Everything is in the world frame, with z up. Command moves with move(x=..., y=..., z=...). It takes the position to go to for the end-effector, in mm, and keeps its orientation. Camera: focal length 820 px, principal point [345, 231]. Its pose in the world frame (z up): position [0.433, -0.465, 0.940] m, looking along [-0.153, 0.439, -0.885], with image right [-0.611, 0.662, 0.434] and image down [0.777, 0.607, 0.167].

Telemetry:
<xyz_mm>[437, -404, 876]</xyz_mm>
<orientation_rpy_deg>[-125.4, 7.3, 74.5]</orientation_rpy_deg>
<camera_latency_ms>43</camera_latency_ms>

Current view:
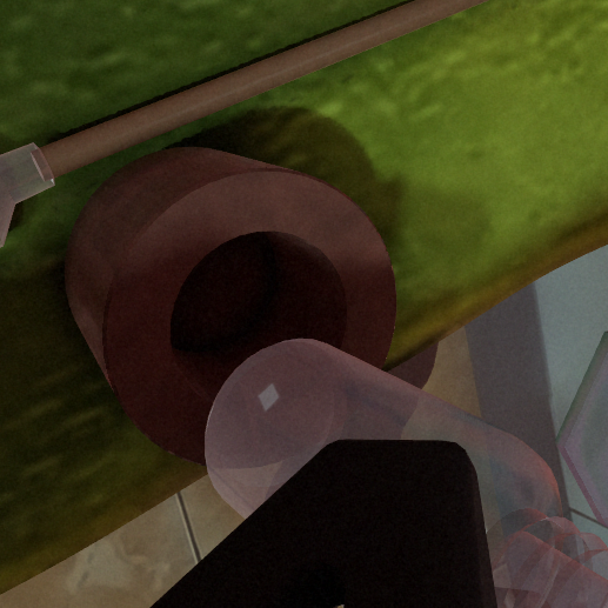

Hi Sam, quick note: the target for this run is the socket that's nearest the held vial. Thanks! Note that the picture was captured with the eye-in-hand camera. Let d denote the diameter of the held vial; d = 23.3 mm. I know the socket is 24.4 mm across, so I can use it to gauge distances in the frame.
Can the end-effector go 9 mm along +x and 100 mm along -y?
move(x=446, y=-504, z=876)

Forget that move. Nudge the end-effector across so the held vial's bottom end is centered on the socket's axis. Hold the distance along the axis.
move(x=428, y=-413, z=876)
